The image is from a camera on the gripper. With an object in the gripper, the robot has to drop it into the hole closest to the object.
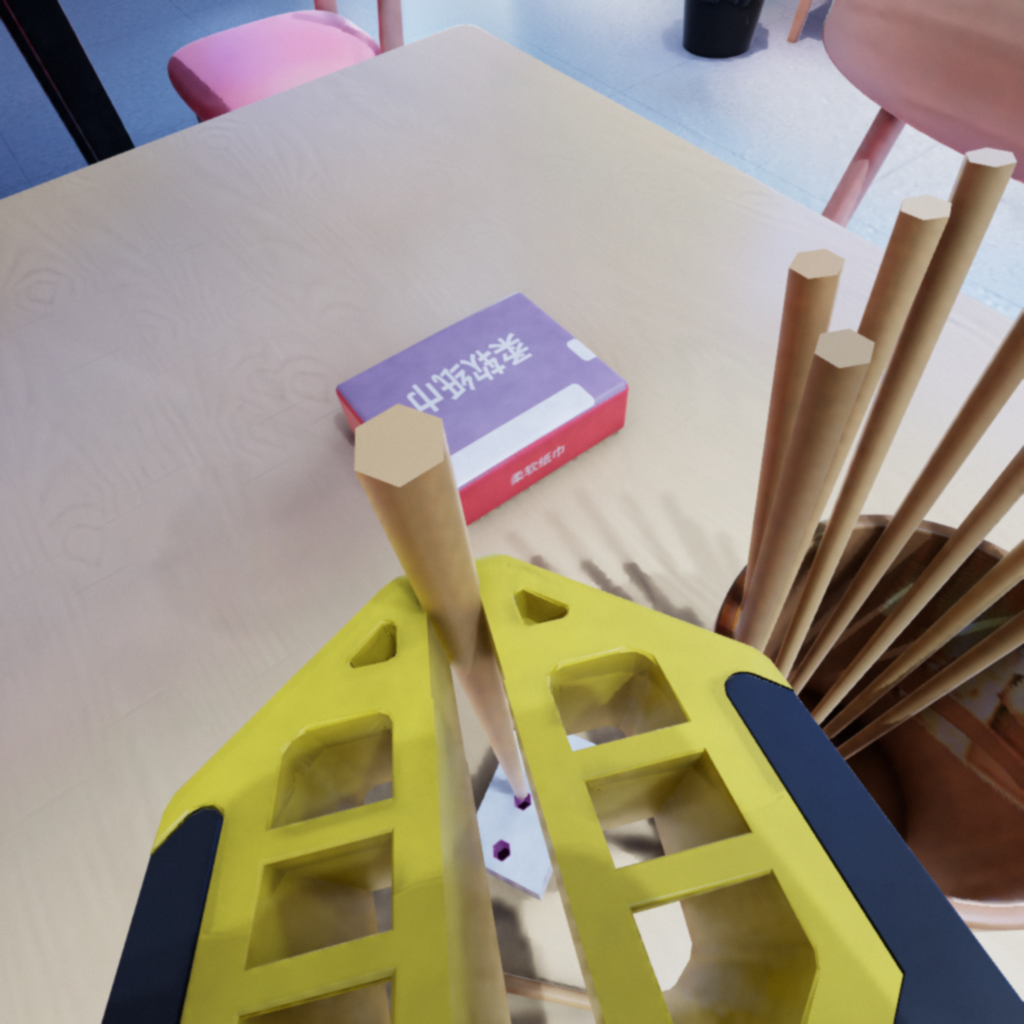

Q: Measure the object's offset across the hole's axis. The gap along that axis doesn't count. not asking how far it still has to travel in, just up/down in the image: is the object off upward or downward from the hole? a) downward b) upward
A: b
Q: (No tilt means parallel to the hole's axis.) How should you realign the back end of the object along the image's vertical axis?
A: Tilt it up
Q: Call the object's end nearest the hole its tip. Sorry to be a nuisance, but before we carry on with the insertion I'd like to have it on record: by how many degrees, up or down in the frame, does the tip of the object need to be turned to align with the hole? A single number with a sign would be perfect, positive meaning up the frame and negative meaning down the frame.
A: -4°
